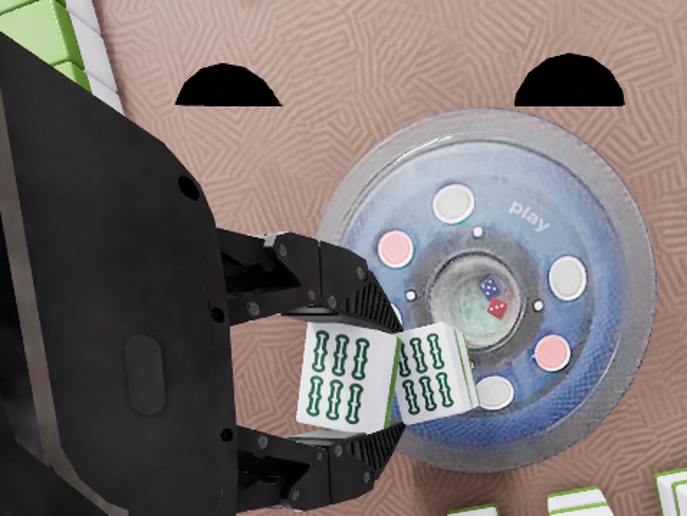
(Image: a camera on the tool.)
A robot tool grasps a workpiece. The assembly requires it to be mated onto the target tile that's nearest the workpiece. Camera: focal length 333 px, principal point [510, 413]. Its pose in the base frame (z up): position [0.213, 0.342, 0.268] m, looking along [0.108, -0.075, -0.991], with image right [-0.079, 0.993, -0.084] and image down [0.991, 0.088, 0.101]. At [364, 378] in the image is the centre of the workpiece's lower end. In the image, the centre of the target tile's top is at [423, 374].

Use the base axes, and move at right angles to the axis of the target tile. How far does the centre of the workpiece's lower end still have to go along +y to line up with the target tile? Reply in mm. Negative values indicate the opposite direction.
31.2

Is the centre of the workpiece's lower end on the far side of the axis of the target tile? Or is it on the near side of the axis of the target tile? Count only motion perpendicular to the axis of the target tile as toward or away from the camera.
Far side

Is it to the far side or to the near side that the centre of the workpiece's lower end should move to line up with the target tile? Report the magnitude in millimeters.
Near side, 31.4 mm

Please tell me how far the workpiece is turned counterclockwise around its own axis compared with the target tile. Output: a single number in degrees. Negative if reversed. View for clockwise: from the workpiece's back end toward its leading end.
-23

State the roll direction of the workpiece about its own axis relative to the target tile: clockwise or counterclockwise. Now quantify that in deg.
Clockwise, 23 degrees

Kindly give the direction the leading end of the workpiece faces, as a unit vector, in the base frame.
[0.00, -0.02, -1.00]

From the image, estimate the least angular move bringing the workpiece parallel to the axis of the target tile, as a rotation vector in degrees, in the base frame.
[1, 0, 0]

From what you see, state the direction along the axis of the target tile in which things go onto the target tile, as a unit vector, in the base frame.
[0.00, 0.00, -1.00]

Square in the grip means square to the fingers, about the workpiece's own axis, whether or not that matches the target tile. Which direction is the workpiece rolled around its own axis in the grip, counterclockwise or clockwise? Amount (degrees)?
Clockwise, 10 degrees
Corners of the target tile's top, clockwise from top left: [380, 336], [444, 320], [465, 412], [402, 426]
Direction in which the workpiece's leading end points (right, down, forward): [0.06, -0.10, 0.99]
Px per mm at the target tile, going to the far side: 1.8
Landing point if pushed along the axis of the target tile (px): [367, 378]
